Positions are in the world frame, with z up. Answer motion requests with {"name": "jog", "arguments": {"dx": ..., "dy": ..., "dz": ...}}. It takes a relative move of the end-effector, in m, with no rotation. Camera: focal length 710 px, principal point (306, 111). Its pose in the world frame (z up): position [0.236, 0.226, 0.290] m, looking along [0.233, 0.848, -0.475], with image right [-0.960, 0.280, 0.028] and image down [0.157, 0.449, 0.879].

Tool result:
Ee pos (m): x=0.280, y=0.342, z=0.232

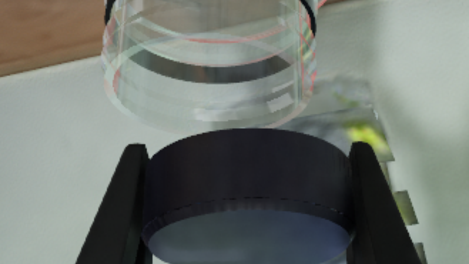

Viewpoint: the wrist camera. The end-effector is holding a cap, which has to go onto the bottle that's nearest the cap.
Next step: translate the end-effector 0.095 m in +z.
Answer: {"name": "jog", "arguments": {"dx": 0.000, "dy": 0.000, "dz": 0.095}}
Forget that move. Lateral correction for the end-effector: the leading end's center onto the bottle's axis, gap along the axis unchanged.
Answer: {"name": "jog", "arguments": {"dx": 0.002, "dy": -0.016, "dz": 0.000}}
